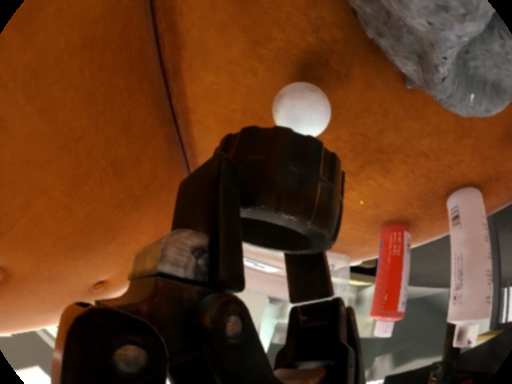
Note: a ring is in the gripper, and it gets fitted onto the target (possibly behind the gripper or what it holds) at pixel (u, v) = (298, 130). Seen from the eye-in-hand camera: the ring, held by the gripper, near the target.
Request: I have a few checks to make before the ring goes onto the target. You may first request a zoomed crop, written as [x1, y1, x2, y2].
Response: [190, 60, 390, 260]
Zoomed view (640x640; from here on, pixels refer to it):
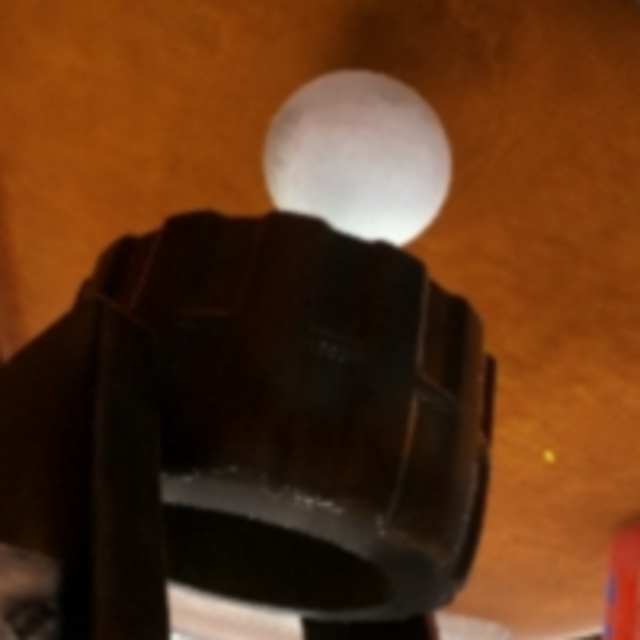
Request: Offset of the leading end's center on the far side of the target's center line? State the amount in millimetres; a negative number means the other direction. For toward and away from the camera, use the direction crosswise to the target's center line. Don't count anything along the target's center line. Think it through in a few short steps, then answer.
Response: Leading end at [282, 358], target at [347, 225]
Gap along the axis ≈ 34.3 mm
Pushed straight on, it lands at [318, 200]
Its miss has a component of 18.3 px nearer to the camera
Scale that way ≈ 3.95 px/mm
Offset = 18.3 / 3.95 = 4.6 mm
So: -4.6
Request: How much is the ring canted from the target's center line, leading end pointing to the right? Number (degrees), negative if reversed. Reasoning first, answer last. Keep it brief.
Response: Leading end at [282, 358]
30 mm back along its center line: [236, 553]
If it were straight, that would be at [235, 553]
The difference has a component of 1.1 px to the right
At about 7.86 px/mm, that's 1.1 / 7.86 = 0.1 mm
Its tail end leans asin(0.1 / 30) = 0° that way
So: 0
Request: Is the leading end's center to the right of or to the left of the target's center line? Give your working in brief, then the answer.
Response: Leading end at [282, 358], target at [347, 225]
Gap along the axis ≈ 34.3 mm
Pushed straight on, it lands at [318, 200]
Its miss has a component of 33.1 px to the left
Scale that way ≈ 5.59 px/mm
Offset = 33.1 / 5.59 = 5.9 mm
So: Left
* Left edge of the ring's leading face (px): [84, 319]
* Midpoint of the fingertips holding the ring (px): [234, 453]
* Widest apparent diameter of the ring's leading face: 422 px
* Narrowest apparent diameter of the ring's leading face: 240 px
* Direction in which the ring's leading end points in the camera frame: [0.24, -0.87, 0.44]
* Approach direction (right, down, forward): [0.24, -0.87, 0.44]
